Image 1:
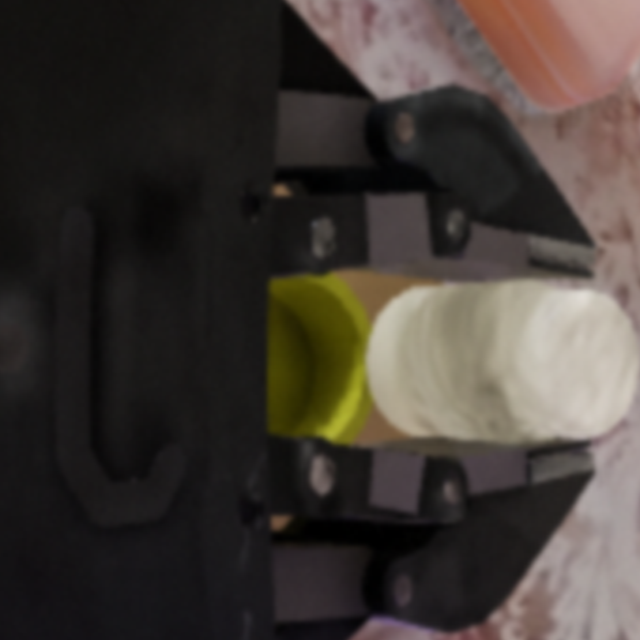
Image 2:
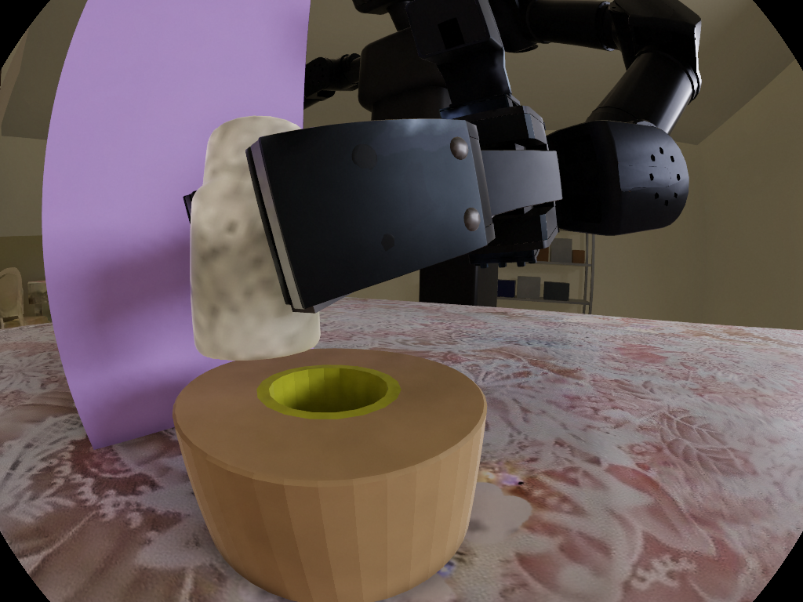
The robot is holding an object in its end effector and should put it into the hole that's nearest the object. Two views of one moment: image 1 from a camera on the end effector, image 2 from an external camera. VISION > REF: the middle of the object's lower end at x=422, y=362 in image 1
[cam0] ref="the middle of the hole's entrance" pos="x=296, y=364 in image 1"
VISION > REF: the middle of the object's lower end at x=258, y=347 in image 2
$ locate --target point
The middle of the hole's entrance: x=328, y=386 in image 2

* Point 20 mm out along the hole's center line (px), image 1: x=355, y=356
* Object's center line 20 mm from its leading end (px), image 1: x=492, y=362
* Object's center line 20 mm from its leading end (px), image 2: x=253, y=247
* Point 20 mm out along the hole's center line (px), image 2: x=326, y=306
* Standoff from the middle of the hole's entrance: 13 mm
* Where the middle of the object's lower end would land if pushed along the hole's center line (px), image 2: x=264, y=407
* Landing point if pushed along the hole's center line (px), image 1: x=381, y=366

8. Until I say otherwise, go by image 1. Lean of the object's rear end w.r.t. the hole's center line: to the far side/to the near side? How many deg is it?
1 degree to the near side

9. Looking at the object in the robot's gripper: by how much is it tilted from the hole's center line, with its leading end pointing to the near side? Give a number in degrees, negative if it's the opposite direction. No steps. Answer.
-1

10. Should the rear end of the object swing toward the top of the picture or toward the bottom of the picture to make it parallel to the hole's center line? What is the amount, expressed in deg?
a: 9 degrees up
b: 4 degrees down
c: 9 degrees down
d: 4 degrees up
d

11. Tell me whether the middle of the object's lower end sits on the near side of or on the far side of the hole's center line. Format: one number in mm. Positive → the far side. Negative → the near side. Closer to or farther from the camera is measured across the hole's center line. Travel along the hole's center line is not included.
19

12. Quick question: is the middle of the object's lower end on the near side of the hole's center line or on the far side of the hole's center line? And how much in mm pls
19 mm to the far side

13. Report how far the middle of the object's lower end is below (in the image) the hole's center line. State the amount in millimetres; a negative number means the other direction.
2

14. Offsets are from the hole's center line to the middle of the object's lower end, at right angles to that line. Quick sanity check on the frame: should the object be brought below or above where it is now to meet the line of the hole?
Above
